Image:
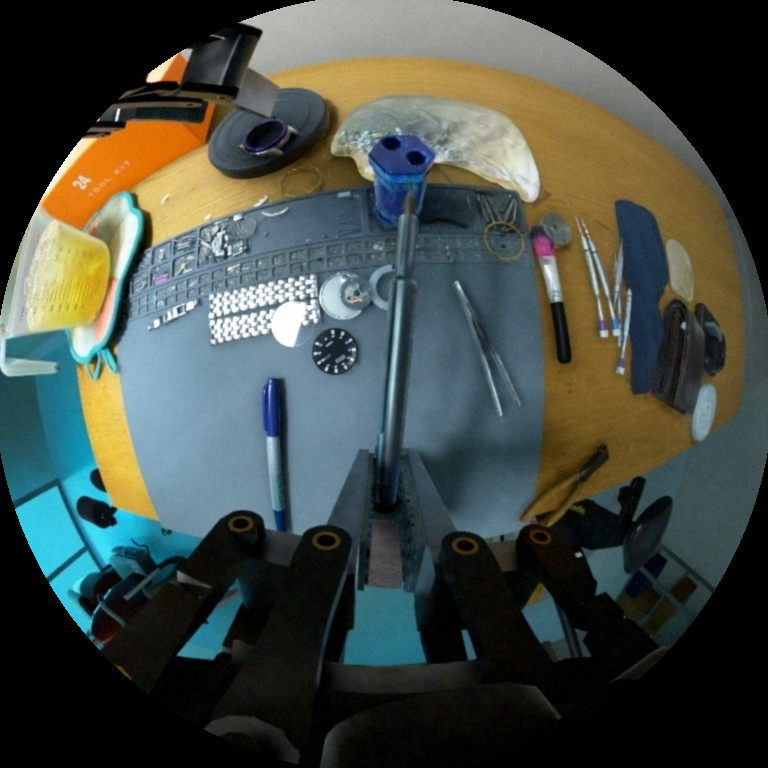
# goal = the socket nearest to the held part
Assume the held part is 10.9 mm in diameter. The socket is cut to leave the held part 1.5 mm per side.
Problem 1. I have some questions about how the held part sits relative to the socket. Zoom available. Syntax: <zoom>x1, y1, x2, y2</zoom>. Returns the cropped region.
<zoom>330, 440, 450, 560</zoom>
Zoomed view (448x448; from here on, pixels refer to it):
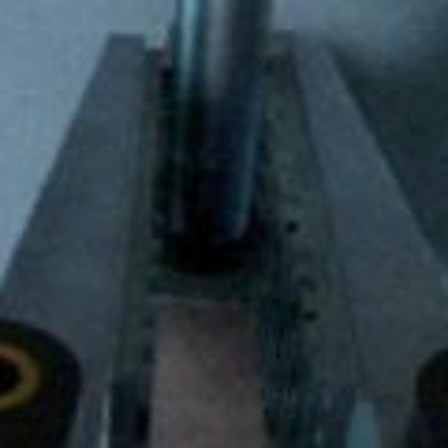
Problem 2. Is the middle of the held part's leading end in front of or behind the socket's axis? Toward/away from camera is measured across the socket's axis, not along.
behind
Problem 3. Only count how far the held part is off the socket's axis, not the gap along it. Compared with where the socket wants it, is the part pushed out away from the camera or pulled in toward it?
Pushed out
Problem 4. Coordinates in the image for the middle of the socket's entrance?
[201, 243]
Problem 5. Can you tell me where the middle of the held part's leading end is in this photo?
[202, 220]
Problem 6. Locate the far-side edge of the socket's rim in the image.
[203, 214]
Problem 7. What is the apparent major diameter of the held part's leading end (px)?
88 px
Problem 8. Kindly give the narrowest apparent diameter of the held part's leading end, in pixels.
49 px
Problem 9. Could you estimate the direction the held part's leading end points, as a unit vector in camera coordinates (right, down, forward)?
[-0.08, 0.98, 0.18]
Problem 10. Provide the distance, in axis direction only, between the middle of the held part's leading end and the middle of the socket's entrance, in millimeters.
2.4 mm
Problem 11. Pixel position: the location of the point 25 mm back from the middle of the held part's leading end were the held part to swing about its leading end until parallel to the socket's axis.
[219, 38]
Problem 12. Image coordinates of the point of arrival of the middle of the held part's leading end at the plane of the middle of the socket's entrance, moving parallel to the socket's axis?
[201, 236]
